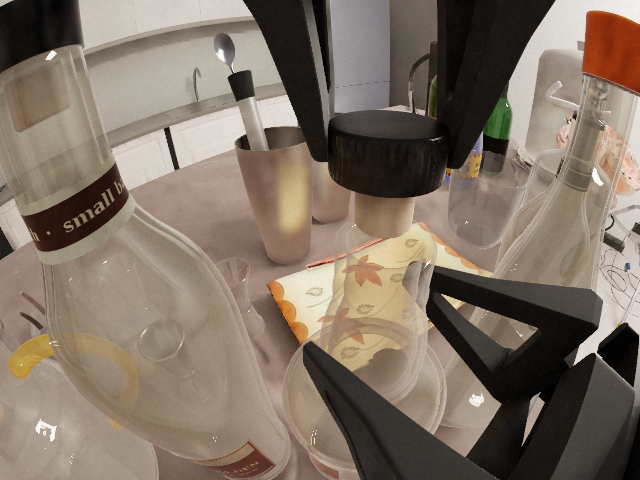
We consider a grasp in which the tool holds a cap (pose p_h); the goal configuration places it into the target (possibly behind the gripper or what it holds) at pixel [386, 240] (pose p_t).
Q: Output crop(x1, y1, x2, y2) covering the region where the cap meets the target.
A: crop(240, 130, 490, 380)
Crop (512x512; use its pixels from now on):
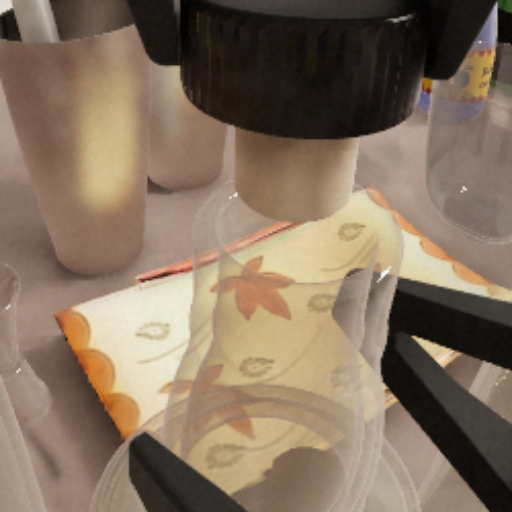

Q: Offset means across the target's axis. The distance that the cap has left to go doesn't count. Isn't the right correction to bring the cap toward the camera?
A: No

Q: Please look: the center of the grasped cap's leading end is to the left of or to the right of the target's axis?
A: left

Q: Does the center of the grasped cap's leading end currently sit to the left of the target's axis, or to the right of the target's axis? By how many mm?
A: left, 1.4 mm
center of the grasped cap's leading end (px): (292, 190)
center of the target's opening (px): (299, 225)
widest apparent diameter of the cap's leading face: 117 px
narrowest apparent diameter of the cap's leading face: 65 px
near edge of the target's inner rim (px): (294, 280)
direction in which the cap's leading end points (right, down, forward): [0.05, 0.80, 0.60]
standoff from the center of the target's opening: 6.9 mm
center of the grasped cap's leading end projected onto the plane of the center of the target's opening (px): (289, 232)
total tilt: 1°
